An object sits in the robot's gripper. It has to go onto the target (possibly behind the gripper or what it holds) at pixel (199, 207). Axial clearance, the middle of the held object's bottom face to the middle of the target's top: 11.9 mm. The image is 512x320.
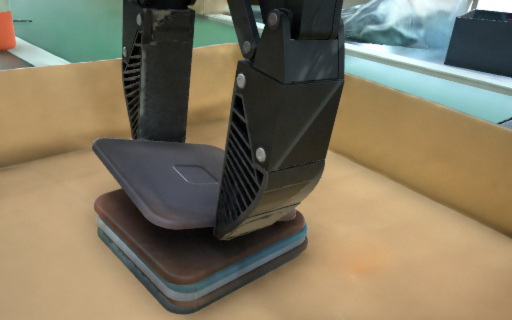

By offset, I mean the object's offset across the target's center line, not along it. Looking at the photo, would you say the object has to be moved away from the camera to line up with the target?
No
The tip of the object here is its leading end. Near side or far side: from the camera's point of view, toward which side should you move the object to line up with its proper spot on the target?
Near side
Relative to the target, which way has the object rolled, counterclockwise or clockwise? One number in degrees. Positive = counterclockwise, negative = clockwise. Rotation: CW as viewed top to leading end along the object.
-6
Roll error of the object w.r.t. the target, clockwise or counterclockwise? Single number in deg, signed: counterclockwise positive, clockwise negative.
-6
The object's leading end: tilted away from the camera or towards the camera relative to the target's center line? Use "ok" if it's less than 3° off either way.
Towards
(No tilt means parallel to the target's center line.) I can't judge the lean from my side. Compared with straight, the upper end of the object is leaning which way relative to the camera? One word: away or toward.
away
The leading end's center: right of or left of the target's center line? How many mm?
Left, 3 mm
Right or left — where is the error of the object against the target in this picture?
Left
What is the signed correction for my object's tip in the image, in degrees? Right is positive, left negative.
14°
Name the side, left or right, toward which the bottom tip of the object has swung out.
left
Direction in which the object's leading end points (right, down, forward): [-0.31, 0.90, 0.31]
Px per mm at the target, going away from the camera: 1.1
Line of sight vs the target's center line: 58°
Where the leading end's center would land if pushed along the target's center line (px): [193, 202]
